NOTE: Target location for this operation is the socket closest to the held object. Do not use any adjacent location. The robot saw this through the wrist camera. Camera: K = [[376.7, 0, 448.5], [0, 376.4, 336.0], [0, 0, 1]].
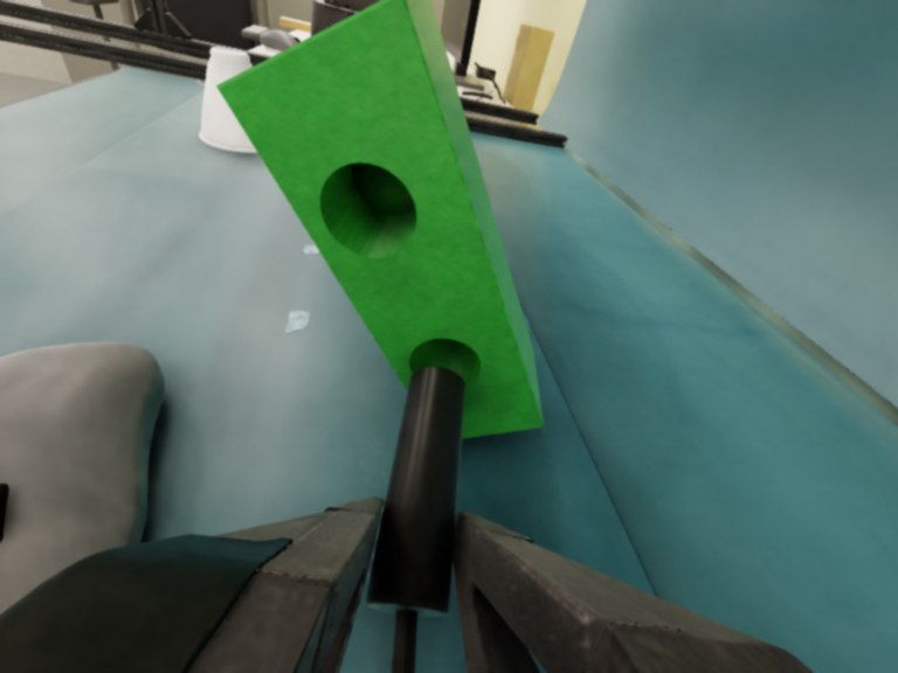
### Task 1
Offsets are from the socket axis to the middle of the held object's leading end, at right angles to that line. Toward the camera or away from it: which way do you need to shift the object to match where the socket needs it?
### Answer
Toward

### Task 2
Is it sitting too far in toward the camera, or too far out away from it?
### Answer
Too far out away from it

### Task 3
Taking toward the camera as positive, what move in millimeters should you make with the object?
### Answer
6.2 mm

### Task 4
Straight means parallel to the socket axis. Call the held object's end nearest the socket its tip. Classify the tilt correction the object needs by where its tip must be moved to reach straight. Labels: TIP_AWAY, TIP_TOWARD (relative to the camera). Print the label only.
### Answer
TIP_AWAY

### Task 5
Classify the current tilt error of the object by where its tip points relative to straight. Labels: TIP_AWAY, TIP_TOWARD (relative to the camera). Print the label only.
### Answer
TIP_TOWARD

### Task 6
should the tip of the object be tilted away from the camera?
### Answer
yes

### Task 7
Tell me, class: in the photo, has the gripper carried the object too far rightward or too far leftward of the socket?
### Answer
It has carried it too far leftward.

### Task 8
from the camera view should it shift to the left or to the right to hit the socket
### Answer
to the right

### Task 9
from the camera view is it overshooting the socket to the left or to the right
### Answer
to the left
